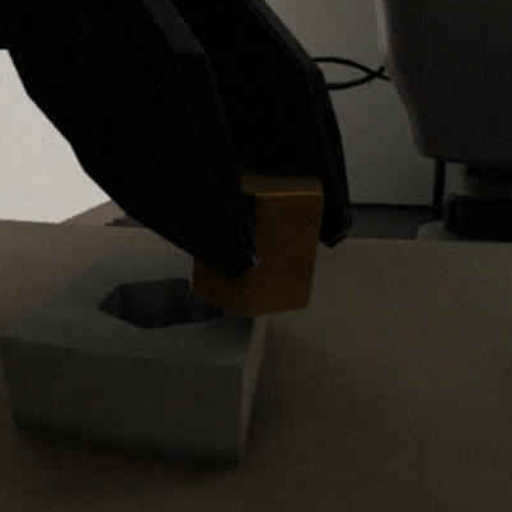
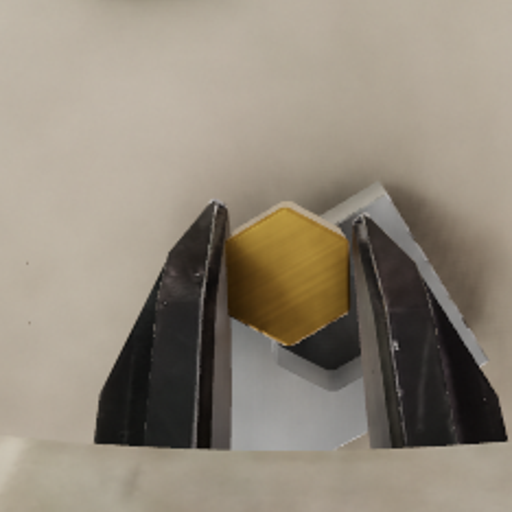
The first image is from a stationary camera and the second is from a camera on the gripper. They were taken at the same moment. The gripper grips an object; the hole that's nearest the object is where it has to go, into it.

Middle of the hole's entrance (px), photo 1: [164, 300]
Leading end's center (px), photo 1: [252, 289]
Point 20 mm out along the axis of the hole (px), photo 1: [161, 193]
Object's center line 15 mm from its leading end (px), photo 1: [260, 207]
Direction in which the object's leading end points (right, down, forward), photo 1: [-0.06, 0.97, 0.25]
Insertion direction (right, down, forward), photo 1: [0.00, 0.98, 0.18]
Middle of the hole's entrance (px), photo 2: [331, 330]
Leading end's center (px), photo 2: [287, 262]
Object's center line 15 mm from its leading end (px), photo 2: [287, 273]
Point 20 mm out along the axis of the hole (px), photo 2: [335, 365]
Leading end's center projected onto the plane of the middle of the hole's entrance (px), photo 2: [288, 258]
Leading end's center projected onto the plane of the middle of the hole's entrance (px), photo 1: [252, 307]
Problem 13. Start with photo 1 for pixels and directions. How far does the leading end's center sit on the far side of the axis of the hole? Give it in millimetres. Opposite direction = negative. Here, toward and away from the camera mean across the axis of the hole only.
-3
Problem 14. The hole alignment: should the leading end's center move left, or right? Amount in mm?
Left, 16 mm
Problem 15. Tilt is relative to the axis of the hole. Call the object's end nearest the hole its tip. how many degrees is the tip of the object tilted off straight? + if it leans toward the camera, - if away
-4°
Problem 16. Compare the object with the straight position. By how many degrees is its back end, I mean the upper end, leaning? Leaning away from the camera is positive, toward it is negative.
-4°
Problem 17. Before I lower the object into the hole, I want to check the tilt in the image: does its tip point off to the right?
No
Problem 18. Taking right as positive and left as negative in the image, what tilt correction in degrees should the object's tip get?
4°
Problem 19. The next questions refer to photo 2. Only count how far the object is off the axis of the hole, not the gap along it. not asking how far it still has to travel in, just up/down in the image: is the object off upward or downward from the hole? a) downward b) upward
b
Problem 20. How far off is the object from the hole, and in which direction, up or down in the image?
14 mm up
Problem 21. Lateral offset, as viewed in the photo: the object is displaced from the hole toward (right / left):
Left
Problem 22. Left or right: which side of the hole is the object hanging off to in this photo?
left
